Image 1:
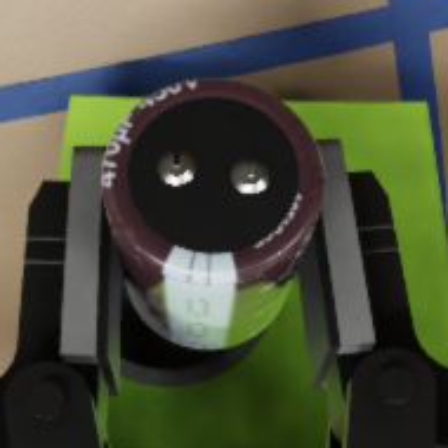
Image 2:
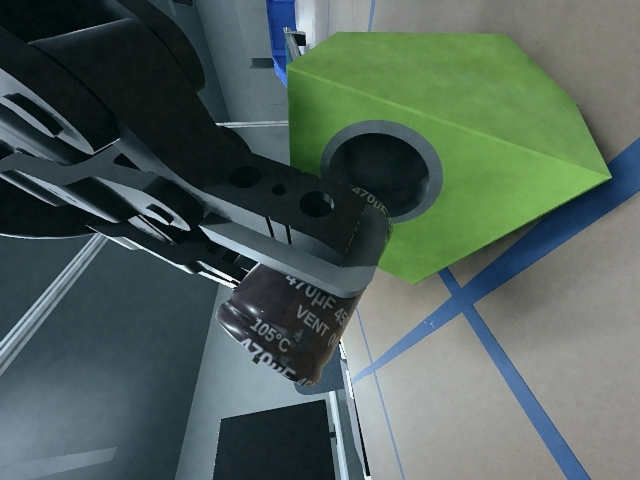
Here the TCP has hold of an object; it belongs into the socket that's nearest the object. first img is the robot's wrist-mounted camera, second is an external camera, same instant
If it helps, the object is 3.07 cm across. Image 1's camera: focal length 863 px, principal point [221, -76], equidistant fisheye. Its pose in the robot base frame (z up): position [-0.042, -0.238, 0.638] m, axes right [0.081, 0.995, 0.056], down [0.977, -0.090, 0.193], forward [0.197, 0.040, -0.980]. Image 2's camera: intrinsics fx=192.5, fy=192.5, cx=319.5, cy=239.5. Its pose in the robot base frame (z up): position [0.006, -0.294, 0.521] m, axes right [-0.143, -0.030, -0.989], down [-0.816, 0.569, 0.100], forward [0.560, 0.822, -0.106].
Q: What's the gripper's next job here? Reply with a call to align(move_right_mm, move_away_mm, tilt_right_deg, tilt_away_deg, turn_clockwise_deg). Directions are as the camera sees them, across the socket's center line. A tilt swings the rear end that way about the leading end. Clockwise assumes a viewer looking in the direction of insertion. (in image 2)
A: align(1.6, -7.8, 7, -1, 0)
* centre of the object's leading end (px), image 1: [207, 272]
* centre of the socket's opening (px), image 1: [168, 286]
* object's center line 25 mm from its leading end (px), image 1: [210, 231]
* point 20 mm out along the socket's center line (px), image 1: [165, 246]
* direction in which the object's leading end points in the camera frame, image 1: [-0.03, 0.63, 0.78]
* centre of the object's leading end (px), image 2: [352, 217]
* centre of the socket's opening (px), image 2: [373, 183]
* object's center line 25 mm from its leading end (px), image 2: [316, 270]
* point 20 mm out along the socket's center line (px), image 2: [355, 223]
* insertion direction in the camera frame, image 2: [0.42, -0.77, 0.48]
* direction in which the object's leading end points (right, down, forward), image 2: [0.53, -0.72, 0.45]
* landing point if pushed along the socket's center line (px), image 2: [362, 196]
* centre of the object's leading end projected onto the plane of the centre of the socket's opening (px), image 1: [207, 295]
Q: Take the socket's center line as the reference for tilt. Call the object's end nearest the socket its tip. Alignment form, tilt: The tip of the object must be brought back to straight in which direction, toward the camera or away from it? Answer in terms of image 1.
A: The tip must be brought back 7° toward the camera.
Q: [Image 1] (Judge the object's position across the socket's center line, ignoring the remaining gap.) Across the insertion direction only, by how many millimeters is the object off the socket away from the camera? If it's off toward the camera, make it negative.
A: -2 mm
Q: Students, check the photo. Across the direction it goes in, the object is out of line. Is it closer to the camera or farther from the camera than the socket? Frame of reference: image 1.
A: Closer
